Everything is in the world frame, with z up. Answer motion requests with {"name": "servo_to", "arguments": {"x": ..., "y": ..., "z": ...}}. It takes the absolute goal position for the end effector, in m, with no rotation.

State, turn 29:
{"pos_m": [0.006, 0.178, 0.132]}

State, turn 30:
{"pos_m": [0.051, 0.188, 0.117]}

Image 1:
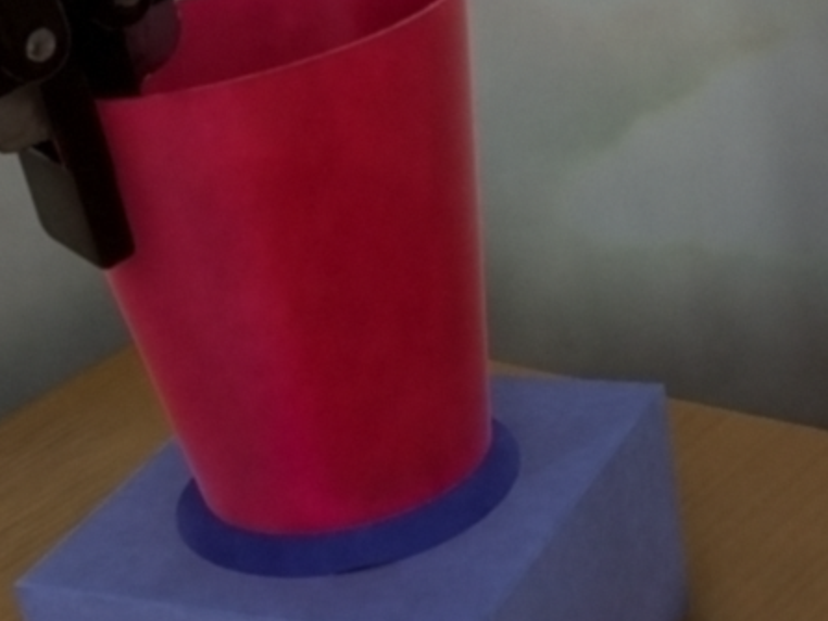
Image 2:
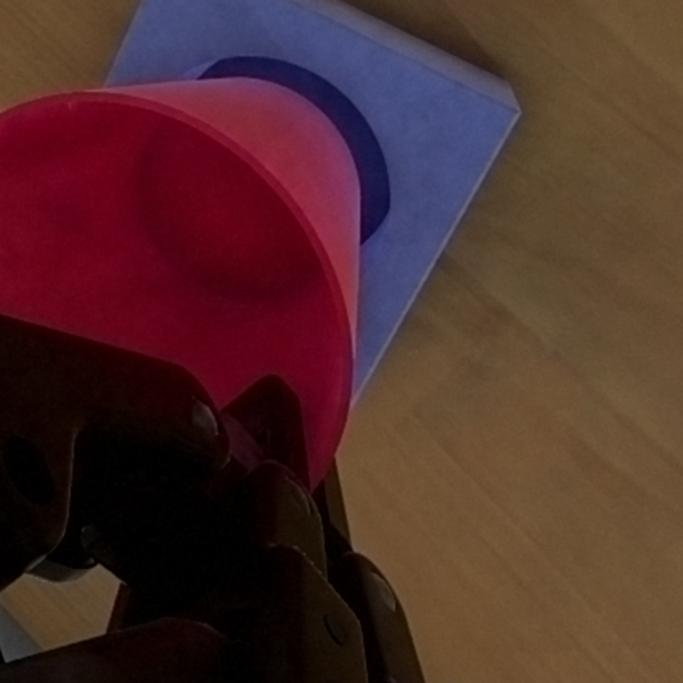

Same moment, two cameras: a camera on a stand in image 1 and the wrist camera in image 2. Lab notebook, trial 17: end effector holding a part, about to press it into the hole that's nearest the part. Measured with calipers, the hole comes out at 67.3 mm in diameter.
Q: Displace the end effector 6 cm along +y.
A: {"name": "servo_to", "arguments": {"x": 0.051, "y": 0.248, "z": 0.117}}
